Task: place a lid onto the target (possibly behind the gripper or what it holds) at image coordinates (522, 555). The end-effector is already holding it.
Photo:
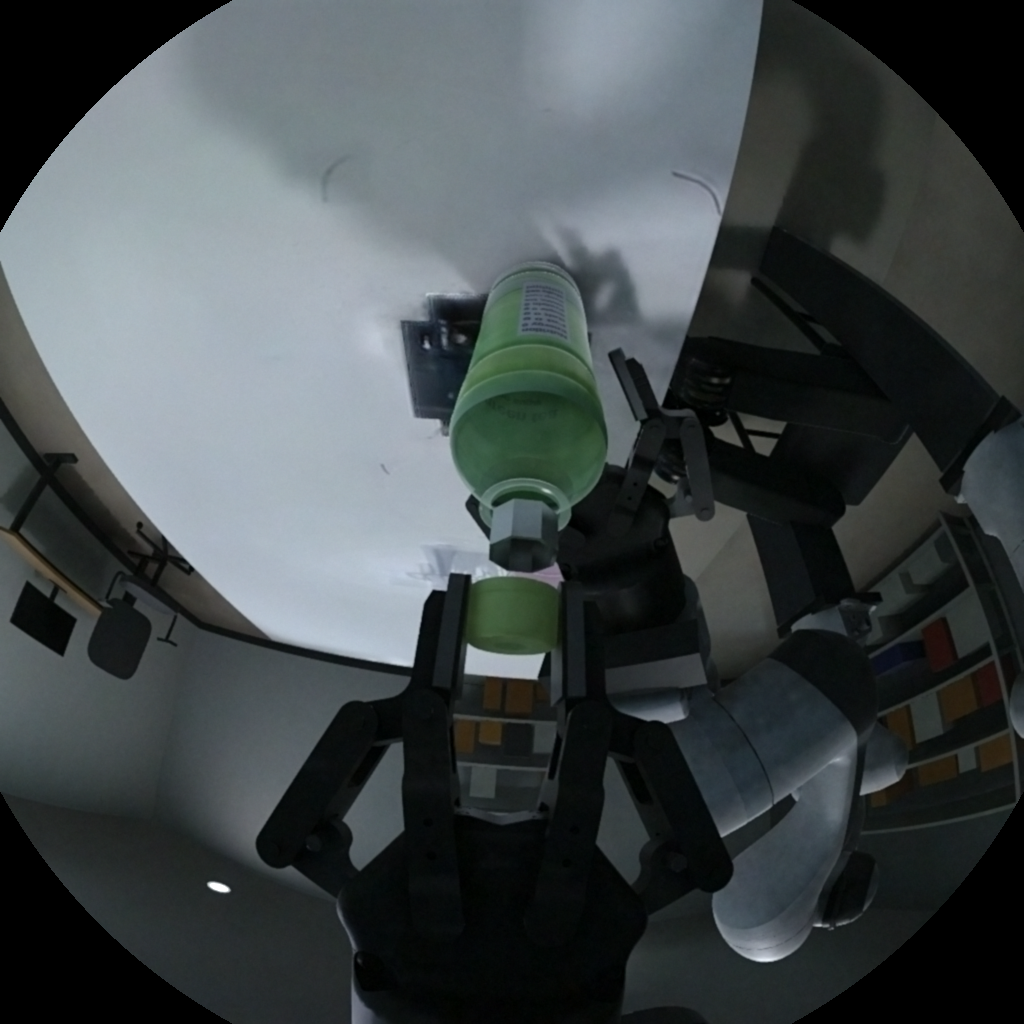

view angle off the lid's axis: 70 degrees
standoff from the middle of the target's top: 10.9 mm
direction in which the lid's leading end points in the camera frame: [0.07, -0.85, 0.53]
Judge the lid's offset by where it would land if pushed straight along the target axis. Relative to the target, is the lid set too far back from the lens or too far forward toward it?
Too far back from the lens, 6.0 mm.
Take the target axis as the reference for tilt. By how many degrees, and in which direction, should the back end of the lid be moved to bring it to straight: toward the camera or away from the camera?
6°, toward the camera
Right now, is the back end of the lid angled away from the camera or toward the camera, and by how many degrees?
Away from the camera, 6 degrees
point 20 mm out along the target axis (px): (519, 611)
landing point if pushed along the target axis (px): (516, 564)
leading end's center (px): (514, 593)
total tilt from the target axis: 6 degrees
